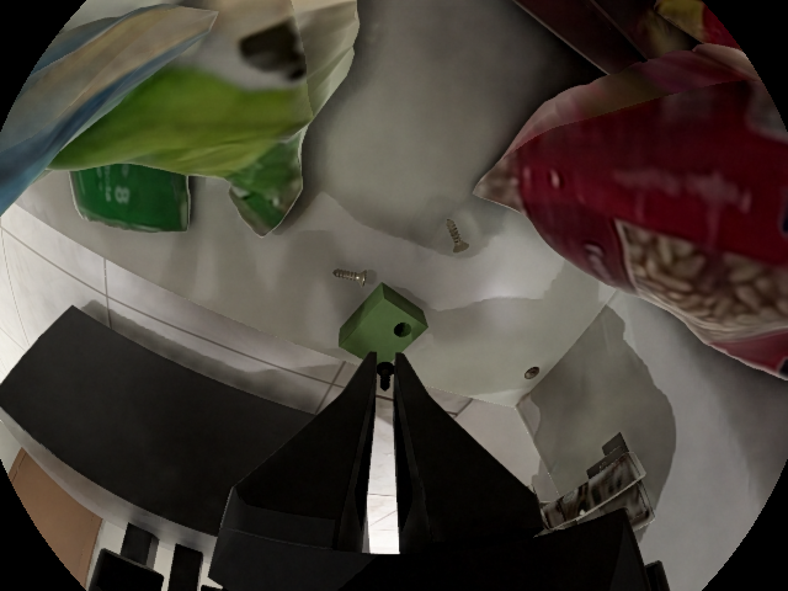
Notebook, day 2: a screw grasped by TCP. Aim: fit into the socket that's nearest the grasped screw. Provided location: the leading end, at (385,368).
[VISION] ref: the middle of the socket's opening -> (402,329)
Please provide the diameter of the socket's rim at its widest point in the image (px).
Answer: 18
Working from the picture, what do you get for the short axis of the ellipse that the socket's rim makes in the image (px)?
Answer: 14
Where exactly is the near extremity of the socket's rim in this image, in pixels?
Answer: (401,322)
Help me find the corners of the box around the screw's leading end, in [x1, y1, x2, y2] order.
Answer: [375, 361, 395, 375]
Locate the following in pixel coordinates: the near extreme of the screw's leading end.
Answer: (384,361)
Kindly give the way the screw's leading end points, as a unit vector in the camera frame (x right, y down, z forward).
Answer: [0.00, -0.45, 0.89]
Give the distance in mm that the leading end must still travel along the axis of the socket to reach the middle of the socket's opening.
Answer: 24.9 mm
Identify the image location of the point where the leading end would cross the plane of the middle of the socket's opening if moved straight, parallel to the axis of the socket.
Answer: (381,330)
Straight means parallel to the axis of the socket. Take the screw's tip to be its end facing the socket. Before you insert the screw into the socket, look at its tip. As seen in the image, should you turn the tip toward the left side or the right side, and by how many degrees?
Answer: The left side, 5 degrees
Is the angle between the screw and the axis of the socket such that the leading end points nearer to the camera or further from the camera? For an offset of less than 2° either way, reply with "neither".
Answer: Further
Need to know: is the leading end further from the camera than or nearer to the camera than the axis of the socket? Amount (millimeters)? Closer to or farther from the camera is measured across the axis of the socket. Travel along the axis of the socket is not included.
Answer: 1.9 mm nearer
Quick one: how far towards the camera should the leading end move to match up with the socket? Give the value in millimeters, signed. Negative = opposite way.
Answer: -1.9
